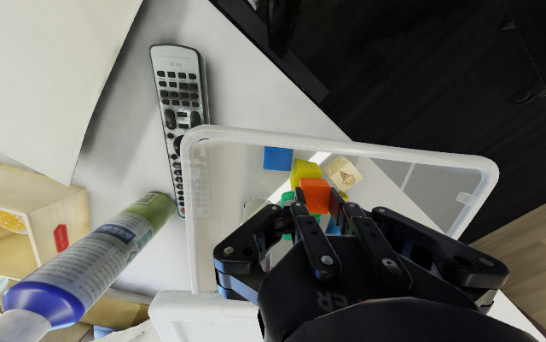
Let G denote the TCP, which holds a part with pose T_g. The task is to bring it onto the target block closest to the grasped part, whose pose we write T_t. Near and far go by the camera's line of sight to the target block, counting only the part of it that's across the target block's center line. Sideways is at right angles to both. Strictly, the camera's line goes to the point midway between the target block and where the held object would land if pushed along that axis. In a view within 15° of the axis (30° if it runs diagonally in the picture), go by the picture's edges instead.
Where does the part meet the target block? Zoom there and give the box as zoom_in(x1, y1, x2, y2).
zoom_in(260, 130, 360, 230)
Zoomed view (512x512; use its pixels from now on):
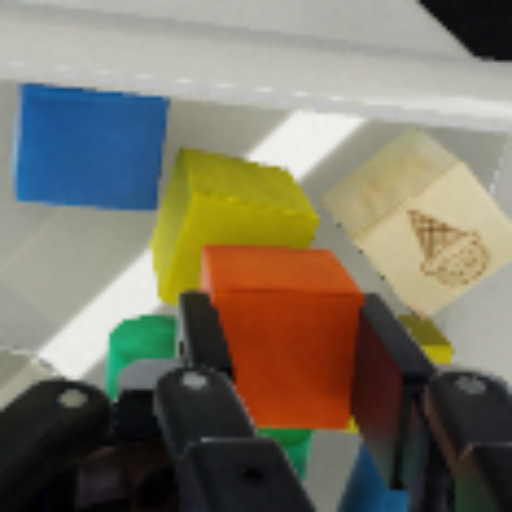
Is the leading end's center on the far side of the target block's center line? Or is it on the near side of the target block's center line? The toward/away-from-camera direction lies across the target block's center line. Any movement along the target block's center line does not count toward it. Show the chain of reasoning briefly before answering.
Leading end at (261, 307), target block at (239, 262)
Gap along the axis ≈ 7.5 mm
Pushed straight on, it lands at (254, 291)
Its miss has a component of 32.8 px to the far side
Scale that way ≈ 3.76 px/mm
Offset = 32.8 / 3.76 = 8.7 mm
Answer: Far side
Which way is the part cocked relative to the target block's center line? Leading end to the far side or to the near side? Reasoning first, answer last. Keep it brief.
If it were straight, the part would be seen about 32° from end-on
It's seen about 24° from end-on
Its back end leans 32 - 24 = 8° to the near side, so its leading end points to the far side
Answer: Far side
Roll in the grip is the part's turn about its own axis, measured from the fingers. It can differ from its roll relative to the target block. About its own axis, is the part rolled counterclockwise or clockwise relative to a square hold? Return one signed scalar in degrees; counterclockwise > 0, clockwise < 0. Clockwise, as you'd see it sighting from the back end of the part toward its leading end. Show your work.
Across its leading end, its midline runs from (197, 304) to (325, 309)
Square in the fingers, that would run from (197, 306) to (325, 308)
So it's rolled about 1° clockwise
Answer: -1
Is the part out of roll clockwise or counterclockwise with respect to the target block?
Counterclockwise
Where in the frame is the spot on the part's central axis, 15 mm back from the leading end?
(274, 334)
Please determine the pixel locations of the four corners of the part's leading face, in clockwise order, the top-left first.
(201, 241), (332, 246), (318, 370), (193, 365)
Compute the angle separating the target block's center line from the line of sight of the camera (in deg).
28
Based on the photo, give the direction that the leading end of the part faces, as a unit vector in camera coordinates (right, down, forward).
[0.05, -0.27, 0.96]
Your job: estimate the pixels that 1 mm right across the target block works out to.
4.4
